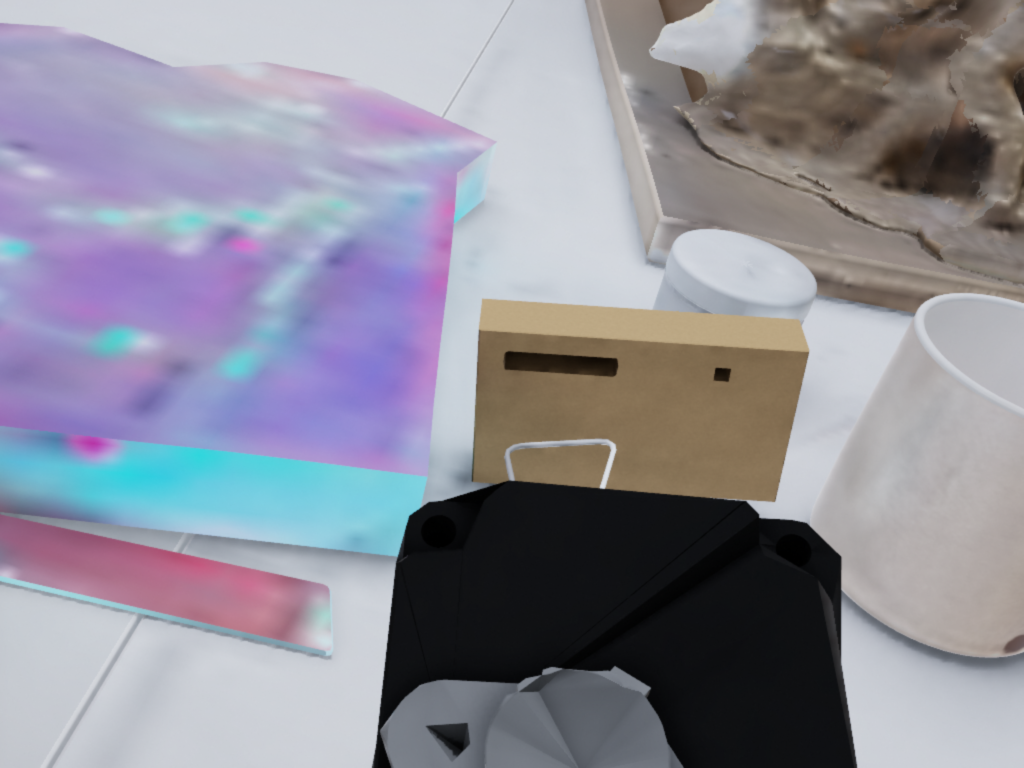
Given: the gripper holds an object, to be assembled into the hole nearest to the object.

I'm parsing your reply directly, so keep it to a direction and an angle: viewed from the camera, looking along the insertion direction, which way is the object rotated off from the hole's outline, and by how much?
counterclockwise 9°
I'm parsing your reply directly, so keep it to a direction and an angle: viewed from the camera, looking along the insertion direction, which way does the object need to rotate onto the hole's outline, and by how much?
clockwise 9°
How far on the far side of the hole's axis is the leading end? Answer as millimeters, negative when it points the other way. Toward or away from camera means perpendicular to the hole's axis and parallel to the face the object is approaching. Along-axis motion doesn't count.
-6
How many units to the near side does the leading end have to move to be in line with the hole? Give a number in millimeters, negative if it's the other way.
-6
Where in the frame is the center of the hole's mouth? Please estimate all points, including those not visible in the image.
(560, 364)
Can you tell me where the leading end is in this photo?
(560, 442)
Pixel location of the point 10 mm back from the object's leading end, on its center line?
(559, 461)
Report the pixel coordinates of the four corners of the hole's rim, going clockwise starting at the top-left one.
(503, 350), (619, 358), (616, 377), (502, 369)
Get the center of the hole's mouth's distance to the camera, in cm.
38.5 cm
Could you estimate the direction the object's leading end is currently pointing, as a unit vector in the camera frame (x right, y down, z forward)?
[0.06, -0.51, 0.86]
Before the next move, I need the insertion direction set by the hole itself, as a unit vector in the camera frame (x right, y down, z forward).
[0.04, -0.55, 0.84]
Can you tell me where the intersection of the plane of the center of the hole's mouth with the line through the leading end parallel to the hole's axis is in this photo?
(560, 349)
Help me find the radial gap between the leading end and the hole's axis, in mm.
6 mm
